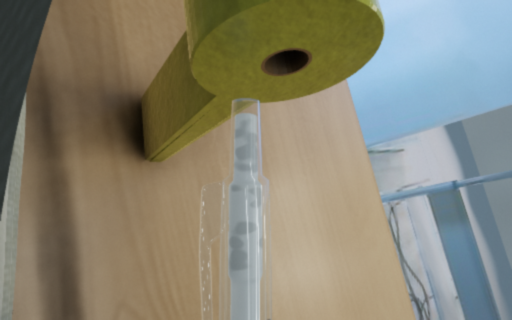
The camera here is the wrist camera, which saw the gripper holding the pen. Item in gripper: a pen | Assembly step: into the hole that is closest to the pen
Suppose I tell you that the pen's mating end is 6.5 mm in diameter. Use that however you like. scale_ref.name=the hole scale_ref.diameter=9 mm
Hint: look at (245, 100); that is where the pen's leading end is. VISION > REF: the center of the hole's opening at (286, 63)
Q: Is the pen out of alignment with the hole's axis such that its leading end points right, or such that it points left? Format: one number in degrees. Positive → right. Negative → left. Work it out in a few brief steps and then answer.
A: Leading end at (245, 100)
30 mm back along its center line: (245, 253)
If it were straight, that would be at (268, 254)
The difference has a component of 24.7 px left
At about 5.35 px/mm, that's 24.7 / 5.35 = 4.6 mm
Its back end leans asin(4.6 / 30) = 9° that way, so its leading end points right
So: 9
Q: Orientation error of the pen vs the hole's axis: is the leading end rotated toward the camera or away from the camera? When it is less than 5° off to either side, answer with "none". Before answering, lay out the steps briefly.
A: If it were straight, the pen would be seen about 66° from end-on
It's seen about 75° from end-on
Its back end leans 75 - 66 = 9° away from the camera, so its leading end points toward the camera
So: Toward
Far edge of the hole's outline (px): (286, 73)
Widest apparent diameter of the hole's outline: 45 px
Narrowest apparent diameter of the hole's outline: 22 px
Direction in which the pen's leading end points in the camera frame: [0.00, -1.00, 0.09]
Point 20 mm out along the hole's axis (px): (304, 158)
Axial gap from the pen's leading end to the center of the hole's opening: 6.0 mm
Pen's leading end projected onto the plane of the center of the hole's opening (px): (241, 73)
